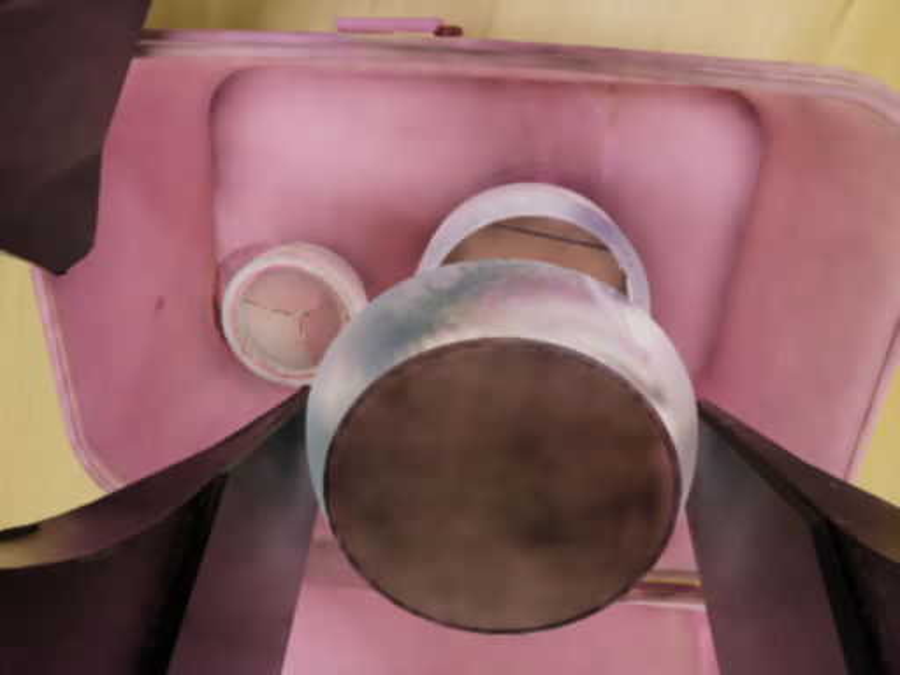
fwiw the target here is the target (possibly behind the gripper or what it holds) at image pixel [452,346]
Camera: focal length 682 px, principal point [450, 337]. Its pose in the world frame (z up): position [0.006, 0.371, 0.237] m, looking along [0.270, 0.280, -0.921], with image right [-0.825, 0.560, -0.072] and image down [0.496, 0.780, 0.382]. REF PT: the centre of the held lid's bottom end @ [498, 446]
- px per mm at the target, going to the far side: 4.2
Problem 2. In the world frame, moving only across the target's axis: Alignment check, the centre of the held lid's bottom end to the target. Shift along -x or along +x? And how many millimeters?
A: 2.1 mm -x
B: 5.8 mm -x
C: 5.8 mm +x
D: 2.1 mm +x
D
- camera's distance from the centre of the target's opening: 14.9 cm
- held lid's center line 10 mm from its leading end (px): [498, 475]
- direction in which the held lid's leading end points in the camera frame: [0.05, -0.39, 0.92]
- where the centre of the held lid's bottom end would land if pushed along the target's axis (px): [498, 394]
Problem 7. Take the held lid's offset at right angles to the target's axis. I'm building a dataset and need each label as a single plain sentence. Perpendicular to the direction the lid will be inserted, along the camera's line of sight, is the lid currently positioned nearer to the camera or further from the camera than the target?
It is positioned further from the camera.
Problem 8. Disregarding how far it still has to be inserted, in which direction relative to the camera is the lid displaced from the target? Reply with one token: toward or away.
away
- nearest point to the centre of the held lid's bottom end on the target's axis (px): [444, 391]
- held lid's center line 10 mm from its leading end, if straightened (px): [497, 475]
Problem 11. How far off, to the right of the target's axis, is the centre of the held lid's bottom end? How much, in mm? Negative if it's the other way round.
11.1
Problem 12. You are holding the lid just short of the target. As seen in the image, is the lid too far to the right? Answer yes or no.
Yes
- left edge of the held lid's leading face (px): [304, 430]
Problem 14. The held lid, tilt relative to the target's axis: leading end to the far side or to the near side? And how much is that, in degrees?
0 degrees
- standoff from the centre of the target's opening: 21.8 mm
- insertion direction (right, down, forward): [0.07, -0.38, 0.92]
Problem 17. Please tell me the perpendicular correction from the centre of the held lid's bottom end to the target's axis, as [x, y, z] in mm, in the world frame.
[2.1, -15.4, 0.0]
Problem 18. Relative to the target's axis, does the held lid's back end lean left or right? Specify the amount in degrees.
1 degree right
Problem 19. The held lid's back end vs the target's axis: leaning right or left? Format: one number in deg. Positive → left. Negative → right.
-1
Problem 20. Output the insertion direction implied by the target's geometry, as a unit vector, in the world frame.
[0.00, 0.00, -1.00]
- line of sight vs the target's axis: 24 degrees
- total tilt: 1 degree
